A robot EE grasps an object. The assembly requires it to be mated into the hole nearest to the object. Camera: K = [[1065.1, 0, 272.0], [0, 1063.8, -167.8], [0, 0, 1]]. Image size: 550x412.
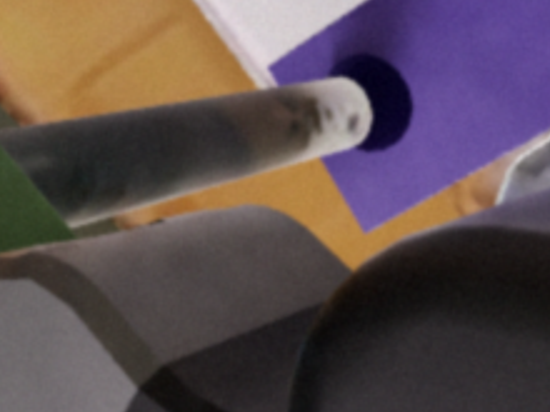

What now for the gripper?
Swing the object's tail end 4.2° right and 7.4° down in the image, pivoting on its leading end. Shift the object 2.3 mm right. Then slide it straight in.

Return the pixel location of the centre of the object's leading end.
(341, 112)

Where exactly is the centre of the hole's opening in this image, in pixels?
(366, 102)

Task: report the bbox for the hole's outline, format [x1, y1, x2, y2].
[321, 53, 413, 151]

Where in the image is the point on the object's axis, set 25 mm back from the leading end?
(236, 135)

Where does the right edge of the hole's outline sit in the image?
(413, 108)

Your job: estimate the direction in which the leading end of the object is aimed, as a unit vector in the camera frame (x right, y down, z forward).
[0.51, 0.12, 0.85]

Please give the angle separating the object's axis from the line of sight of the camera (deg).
27.7

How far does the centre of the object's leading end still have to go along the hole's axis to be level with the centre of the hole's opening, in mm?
2.9 mm

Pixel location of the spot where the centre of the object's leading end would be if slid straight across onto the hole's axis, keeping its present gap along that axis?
(357, 107)

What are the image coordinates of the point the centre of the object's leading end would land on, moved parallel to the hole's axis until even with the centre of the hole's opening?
(349, 107)

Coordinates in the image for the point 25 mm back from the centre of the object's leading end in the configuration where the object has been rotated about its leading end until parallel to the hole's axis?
(250, 168)
